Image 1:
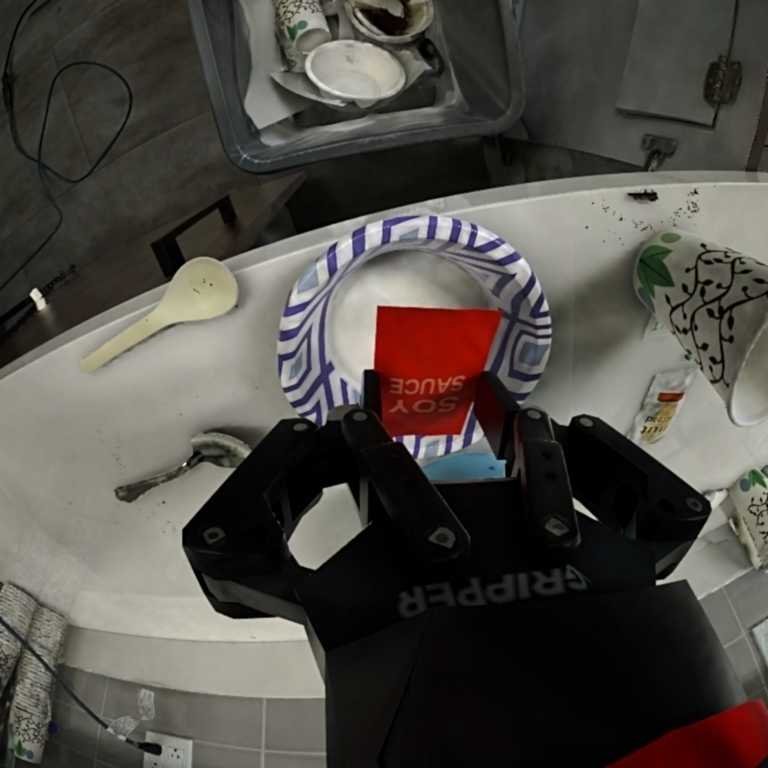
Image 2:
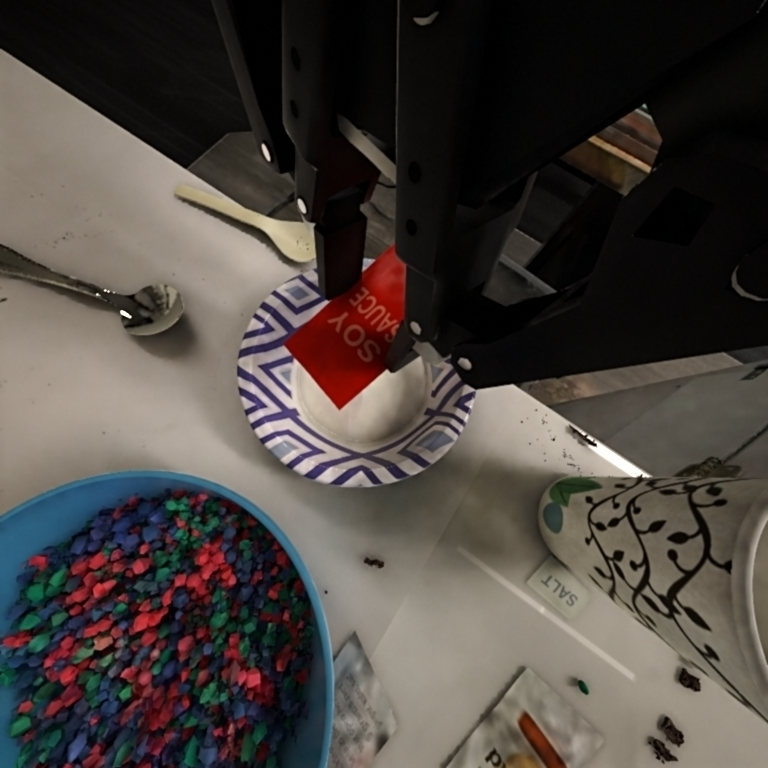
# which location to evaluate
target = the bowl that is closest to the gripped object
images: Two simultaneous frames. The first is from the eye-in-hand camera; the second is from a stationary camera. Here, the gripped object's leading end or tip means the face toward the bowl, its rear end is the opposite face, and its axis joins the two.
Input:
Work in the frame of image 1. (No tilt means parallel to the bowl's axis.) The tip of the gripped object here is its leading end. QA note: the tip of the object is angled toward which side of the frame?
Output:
Right
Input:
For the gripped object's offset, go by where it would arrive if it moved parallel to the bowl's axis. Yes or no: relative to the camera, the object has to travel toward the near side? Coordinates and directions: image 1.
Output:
No
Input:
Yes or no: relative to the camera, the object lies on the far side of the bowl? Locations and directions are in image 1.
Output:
No
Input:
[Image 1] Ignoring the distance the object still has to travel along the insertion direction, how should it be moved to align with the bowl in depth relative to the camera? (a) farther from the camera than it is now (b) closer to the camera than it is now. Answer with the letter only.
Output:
a
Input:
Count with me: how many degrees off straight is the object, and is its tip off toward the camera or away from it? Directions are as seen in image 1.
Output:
14 degrees, toward the camera.
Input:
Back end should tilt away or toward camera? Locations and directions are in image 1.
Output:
toward
